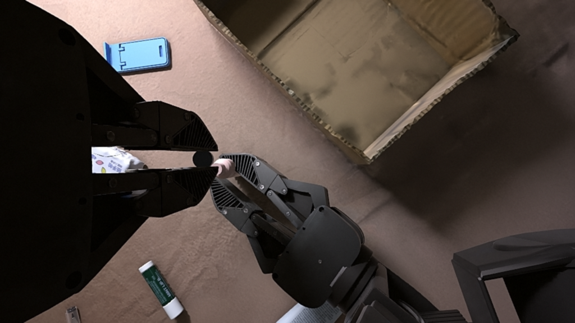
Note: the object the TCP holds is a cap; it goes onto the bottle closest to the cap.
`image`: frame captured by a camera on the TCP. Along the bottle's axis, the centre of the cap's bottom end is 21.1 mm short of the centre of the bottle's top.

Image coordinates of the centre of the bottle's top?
[216, 169]
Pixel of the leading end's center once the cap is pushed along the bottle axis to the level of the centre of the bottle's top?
[214, 159]
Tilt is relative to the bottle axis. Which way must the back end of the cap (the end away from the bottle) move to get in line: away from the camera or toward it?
Away from the camera
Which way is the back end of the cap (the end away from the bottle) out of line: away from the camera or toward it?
Toward it
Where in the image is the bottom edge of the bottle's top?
[216, 175]
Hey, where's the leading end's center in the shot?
[204, 159]
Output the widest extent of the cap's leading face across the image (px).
19
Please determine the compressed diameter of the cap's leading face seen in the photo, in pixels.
18
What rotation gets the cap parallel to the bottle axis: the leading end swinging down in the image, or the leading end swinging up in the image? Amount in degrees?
1° down
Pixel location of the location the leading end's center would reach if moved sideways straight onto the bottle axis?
[206, 169]
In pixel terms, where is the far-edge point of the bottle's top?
[210, 169]
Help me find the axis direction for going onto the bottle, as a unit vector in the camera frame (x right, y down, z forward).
[0.08, 0.01, 1.00]
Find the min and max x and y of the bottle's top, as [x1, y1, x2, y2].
[210, 163, 221, 175]
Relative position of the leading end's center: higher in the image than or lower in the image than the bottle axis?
Higher
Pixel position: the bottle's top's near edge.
[222, 169]
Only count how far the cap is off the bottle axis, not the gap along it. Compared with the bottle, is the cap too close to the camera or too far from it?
Too far
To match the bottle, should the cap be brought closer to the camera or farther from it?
Closer
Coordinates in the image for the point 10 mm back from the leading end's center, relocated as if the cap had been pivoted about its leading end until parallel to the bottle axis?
[199, 159]
